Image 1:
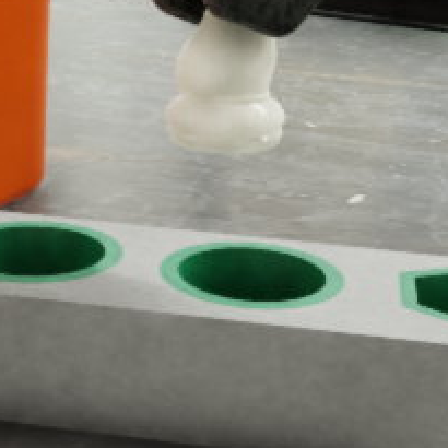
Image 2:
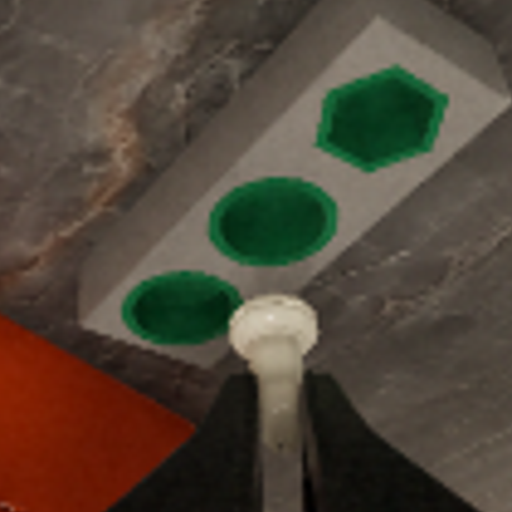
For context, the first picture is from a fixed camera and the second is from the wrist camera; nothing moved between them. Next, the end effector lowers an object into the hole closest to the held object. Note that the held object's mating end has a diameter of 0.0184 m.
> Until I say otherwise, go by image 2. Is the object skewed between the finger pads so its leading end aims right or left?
left
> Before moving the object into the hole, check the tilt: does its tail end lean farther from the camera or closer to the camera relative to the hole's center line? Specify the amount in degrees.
1° farther
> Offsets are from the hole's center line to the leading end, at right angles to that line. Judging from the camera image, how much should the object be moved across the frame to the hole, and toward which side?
2.7 mm toward the right
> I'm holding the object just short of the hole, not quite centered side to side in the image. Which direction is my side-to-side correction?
Rightward.
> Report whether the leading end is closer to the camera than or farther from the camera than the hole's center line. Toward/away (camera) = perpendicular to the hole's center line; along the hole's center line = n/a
farther
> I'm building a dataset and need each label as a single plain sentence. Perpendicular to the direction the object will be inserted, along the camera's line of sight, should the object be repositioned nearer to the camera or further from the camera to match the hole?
It should be repositioned nearer to the camera.
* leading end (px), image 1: (224, 140)
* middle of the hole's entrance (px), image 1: (251, 272)
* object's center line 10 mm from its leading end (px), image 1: (226, 77)
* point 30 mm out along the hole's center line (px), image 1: (264, 88)
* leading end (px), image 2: (272, 317)
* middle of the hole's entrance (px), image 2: (273, 224)
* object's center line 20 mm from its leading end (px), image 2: (280, 399)
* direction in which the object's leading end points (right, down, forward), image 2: [-0.11, -0.77, 0.63]
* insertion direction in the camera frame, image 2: [-0.13, -0.76, 0.64]
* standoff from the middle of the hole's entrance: 21.5 mm
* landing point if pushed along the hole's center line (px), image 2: (263, 240)
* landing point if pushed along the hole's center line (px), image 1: (216, 272)
